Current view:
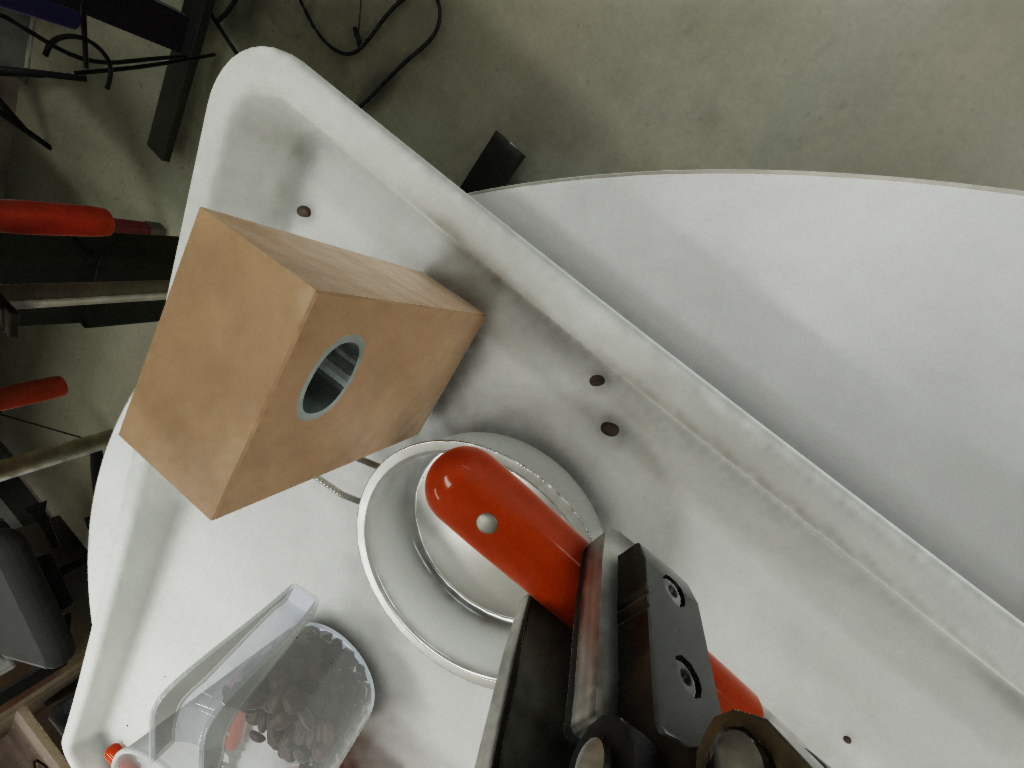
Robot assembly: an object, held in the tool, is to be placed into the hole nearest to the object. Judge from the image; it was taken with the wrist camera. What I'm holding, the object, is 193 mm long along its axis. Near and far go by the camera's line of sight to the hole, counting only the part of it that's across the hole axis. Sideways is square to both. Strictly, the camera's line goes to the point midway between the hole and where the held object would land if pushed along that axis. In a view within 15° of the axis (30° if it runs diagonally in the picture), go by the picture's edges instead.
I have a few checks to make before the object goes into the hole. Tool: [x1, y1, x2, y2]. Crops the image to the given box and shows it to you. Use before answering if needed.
[280, 230, 700, 650]
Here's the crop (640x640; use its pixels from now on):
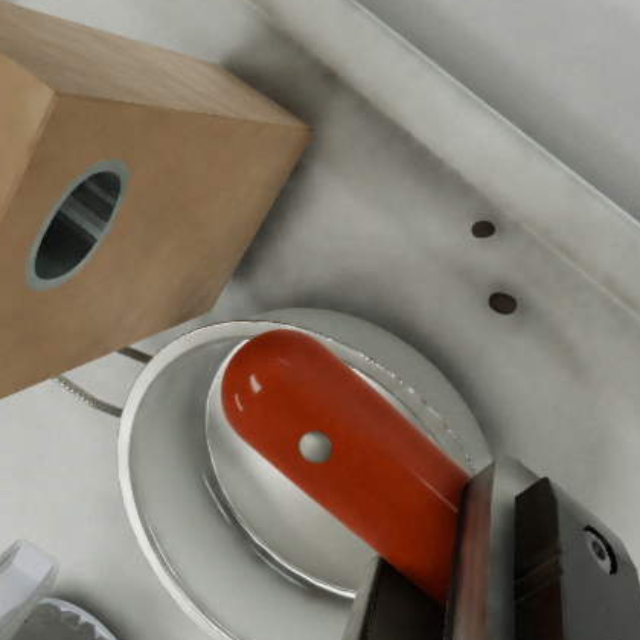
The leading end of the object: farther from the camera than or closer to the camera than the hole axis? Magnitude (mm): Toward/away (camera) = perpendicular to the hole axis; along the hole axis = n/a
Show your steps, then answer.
Leading end at (236, 351), hole at (78, 226)
Gap along the axis ≈ 29.3 mm
Pushed straight in, it lands at (88, 237)
Its miss has a component of 14.5 px farther from the camera
Scale that way ≈ 3.44 px/mm
Offset = 14.5 / 3.44 = 4.2 mm
Answer: Farther, 4.2 mm
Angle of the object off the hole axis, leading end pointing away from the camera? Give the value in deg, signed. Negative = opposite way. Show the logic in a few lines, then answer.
If it were straight, the object would be seen about 77° from end-on
It's seen about 88° from end-on
Its back end leans 88 - 77 = 11° farther from the camera, so its leading end points closer to the camera
Answer: -11
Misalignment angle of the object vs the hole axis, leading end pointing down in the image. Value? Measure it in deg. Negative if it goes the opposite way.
-3
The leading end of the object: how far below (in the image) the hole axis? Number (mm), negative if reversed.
0.4
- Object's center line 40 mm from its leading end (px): (448, 535)
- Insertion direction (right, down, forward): [-0.81, -0.56, 0.20]
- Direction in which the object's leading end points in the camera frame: [-0.76, -0.65, 0.02]
